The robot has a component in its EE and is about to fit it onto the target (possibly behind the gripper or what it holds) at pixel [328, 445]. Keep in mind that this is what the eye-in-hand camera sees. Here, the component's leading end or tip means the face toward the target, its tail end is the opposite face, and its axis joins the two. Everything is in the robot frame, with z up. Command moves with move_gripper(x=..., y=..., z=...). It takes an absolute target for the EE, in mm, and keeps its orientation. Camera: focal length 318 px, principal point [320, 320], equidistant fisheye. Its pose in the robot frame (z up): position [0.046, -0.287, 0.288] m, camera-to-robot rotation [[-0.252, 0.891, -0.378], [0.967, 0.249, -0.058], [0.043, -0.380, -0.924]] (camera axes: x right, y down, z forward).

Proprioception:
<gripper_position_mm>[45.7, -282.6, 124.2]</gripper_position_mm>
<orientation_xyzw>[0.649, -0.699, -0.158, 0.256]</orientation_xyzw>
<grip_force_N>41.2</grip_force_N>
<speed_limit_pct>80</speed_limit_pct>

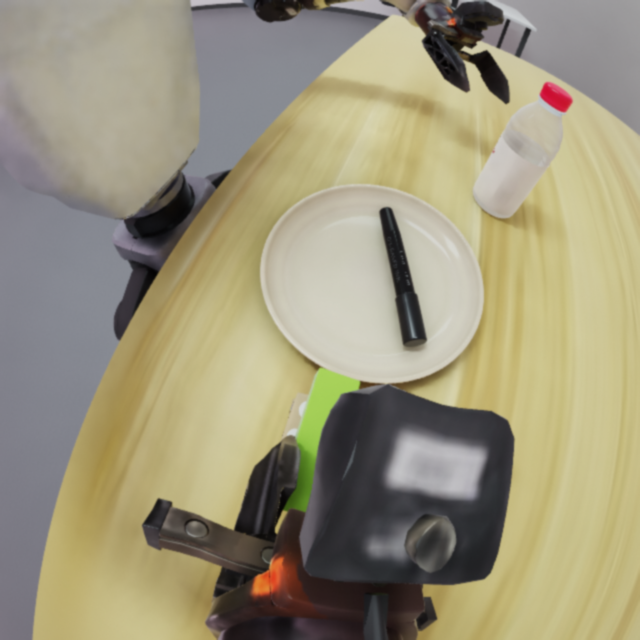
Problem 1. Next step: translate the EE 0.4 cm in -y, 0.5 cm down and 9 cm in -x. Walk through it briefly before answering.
Now at [45.7, -282.6, 124.2]
Move by [-90.0, -4.0, -5.0]
x: 45.7 - 90.0 = -44.3
y: -282.6 - 4.0 = -286.6
z: 124.2 - 5.0 = 119.2
So: move_gripper(x=-44.3, y=-286.6, z=119.2)
